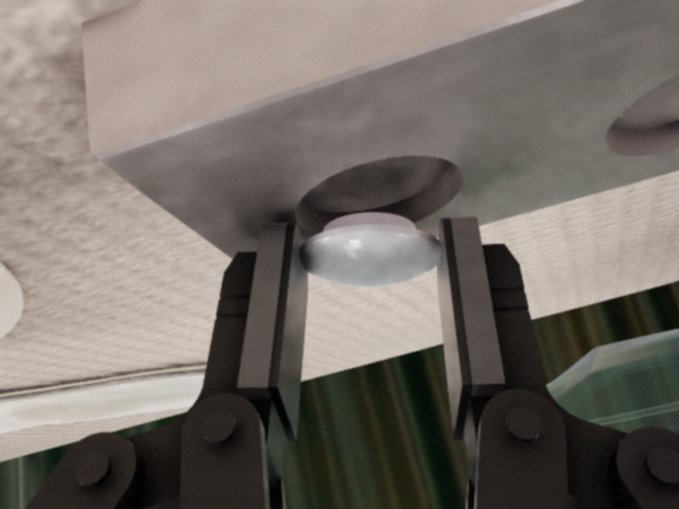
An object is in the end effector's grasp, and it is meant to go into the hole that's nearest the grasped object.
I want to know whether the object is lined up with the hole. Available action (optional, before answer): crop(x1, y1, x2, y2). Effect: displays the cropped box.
crop(220, 50, 560, 390)
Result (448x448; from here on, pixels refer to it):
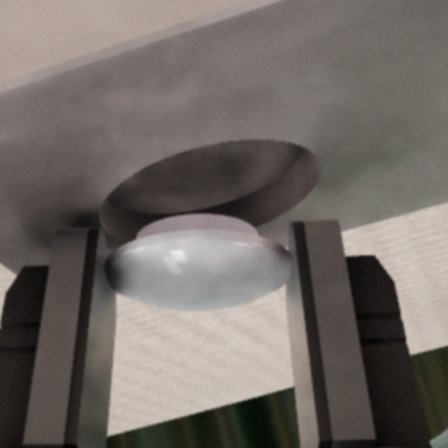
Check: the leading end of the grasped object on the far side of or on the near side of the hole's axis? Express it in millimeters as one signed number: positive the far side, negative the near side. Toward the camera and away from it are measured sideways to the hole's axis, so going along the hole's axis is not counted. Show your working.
Leading end at [197, 239], hole at [210, 199]
Gap along the axis ≈ 4.7 mm
Pushed straight in, it lands at [190, 212]
Its miss has a component of 8.3 px to the far side
Scale that way ≈ 2.58 px/mm
Offset = 8.3 / 2.58 = 3.2 mm
Answer: 3.2
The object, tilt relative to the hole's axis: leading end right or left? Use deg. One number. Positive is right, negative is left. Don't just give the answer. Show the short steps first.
Leading end at [197, 239]
10 mm back along its center line: [198, 299]
If it were straight, that would be at [211, 298]
The difference has a component of 12.1 px left
At about 6.52 px/mm, that's 12.1 / 6.52 = 1.9 mm
Its tail end leans asin(1.9 / 10) = 11° that way, so its leading end points right
Answer: 11
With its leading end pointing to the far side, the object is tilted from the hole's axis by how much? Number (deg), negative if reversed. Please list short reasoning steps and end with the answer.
If it were straight, the object would be seen about 68° from end-on
It's seen about 67° from end-on
Its tail end leans 68 - 67 = 1° to the near side, so its leading end points to the far side
Answer: 1
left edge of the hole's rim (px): [101, 226]
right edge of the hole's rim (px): [320, 171]
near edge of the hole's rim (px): [199, 147]
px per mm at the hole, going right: 6.4
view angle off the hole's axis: 66°
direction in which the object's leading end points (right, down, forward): [-0.01, -0.93, 0.36]
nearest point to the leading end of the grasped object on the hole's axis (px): [217, 226]
